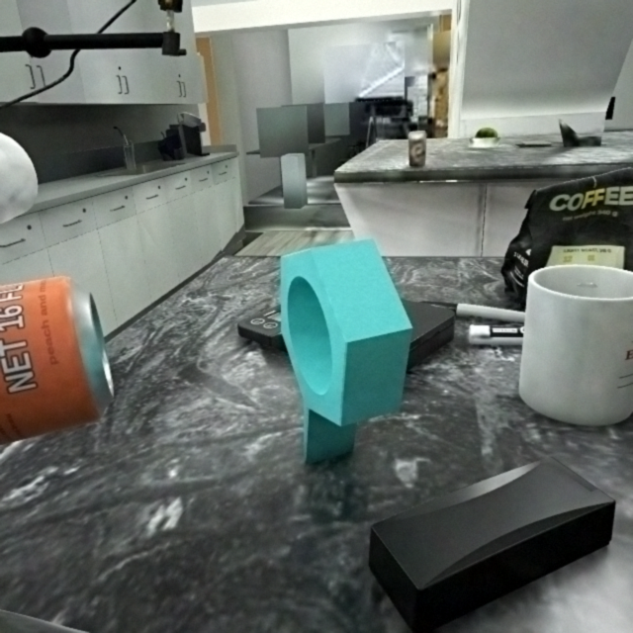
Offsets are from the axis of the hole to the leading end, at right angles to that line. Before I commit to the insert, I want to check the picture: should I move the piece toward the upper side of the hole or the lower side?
Move it toward the lower side in the picture.

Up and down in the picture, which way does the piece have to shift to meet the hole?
Down

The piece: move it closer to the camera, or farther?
Farther

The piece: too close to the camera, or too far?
Too close

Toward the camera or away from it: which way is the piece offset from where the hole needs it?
Toward
